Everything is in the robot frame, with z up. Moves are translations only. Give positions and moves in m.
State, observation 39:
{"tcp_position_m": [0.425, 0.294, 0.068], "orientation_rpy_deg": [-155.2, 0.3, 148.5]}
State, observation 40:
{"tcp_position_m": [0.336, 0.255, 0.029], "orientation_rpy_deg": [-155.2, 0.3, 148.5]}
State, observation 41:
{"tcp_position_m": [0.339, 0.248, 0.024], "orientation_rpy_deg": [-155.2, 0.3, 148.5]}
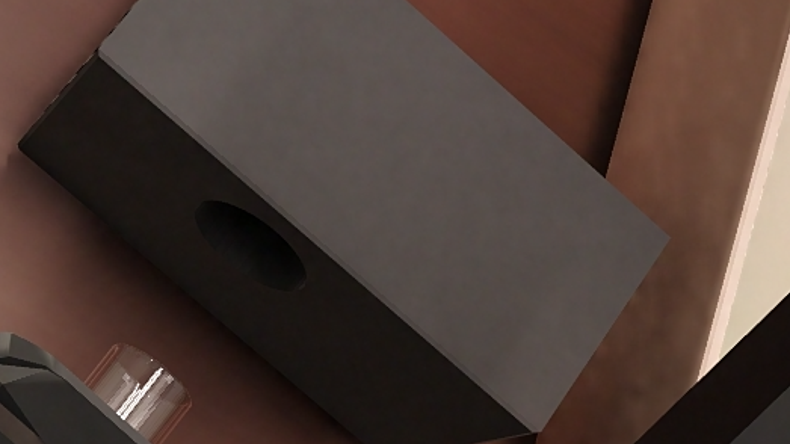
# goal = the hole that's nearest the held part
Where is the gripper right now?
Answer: [0.339, 0.248, 0.024]
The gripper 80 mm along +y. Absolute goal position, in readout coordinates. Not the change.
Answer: [0.339, 0.328, 0.024]
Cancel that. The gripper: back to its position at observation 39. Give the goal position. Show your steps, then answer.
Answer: Now at [0.339, 0.248, 0.024]
Move by [0.086, 0.046, 0.044]
x: 0.339 + 0.086 = 0.425
y: 0.248 + 0.046 = 0.294
z: 0.024 + 0.044 = 0.068
Answer: [0.425, 0.294, 0.068]
